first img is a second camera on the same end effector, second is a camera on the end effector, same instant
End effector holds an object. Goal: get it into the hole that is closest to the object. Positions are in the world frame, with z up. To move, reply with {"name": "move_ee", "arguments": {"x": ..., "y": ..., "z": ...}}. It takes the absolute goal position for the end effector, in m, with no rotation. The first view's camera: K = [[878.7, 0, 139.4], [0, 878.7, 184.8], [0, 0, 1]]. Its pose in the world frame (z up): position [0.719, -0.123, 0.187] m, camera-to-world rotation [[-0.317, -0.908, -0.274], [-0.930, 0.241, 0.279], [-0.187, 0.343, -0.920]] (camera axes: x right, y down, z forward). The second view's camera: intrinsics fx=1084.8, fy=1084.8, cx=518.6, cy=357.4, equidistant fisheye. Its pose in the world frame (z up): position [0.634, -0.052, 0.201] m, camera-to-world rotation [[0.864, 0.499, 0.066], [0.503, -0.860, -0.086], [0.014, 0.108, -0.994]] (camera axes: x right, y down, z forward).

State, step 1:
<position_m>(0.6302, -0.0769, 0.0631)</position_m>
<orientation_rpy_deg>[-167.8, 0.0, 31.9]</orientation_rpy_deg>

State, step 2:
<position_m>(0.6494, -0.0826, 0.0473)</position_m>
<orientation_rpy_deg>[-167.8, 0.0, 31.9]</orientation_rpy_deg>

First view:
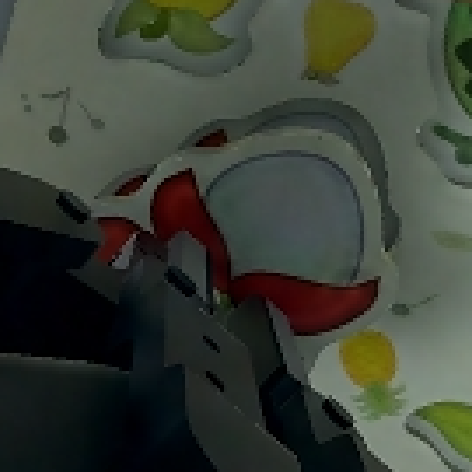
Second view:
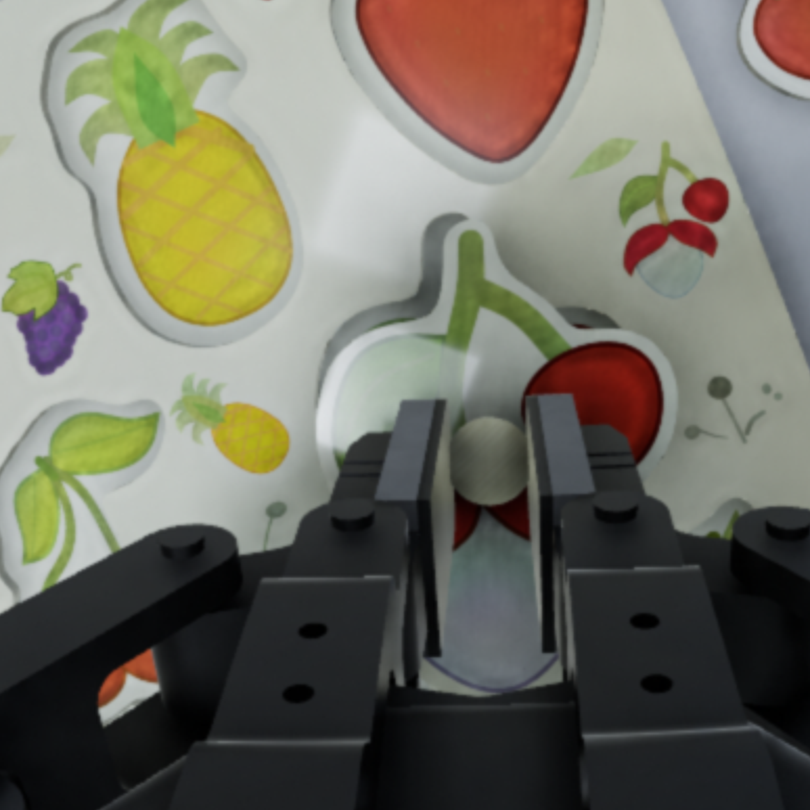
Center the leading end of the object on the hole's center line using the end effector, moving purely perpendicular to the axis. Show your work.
Now at (0.6494, -0.0826, 0.0473)
Move by (-0.0037, -0.0013, 0.0000)
x: 0.6494 - 0.0037 = 0.6457
y: -0.0826 - 0.0013 = -0.0839
z: 0.0473 + 0.0000 = 0.0473
Final answer: {"name": "move_ee", "arguments": {"x": 0.6457, "y": -0.0839, "z": 0.0473}}

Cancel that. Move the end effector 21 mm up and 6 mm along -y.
{"name": "move_ee", "arguments": {"x": 0.6494, "y": -0.0886, "z": 0.0683}}
